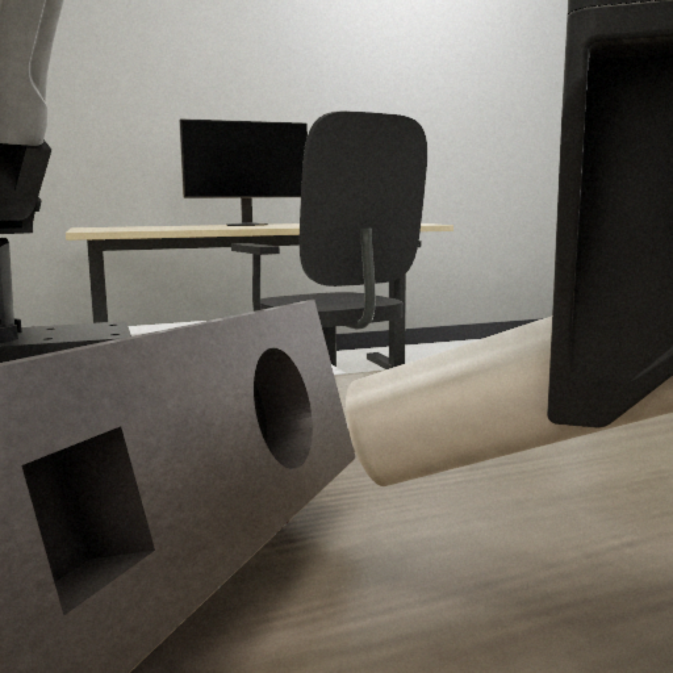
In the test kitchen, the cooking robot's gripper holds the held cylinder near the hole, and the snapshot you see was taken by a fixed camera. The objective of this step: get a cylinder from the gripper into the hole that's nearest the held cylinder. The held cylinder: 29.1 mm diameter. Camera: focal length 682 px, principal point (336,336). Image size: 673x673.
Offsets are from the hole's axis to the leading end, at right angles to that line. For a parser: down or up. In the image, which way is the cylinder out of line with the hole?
down

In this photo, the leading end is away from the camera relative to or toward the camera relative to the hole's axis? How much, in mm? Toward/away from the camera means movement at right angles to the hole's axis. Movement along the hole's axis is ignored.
away, 8.1 mm
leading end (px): (371,432)
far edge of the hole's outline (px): (310,404)
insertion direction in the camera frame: [-0.91, 0.22, 0.35]
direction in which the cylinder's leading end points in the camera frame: [-0.88, 0.31, 0.36]
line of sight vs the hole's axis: 64°
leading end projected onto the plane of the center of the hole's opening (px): (305,444)
